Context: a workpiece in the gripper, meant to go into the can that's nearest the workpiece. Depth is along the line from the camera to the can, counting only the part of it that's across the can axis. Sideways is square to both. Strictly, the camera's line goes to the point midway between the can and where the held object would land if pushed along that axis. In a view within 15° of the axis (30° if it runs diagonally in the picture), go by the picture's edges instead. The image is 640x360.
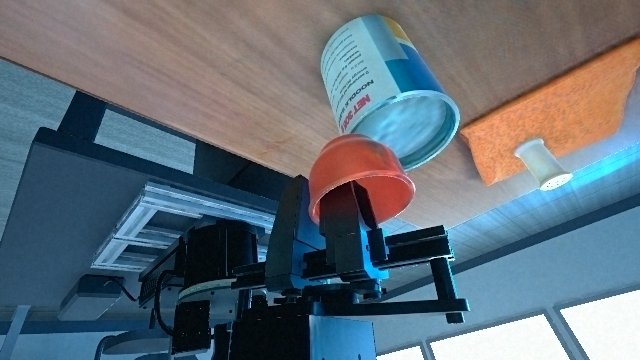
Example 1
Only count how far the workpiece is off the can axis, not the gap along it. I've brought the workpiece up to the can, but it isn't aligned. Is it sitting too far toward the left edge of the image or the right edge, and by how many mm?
The left edge, 28.0 mm

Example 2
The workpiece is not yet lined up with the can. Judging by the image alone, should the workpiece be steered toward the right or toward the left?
Toward the right

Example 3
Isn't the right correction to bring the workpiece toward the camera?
No

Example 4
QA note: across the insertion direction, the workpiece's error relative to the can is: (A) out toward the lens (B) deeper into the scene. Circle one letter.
A

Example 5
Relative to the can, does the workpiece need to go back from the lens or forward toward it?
Back from the lens, 20.2 mm.
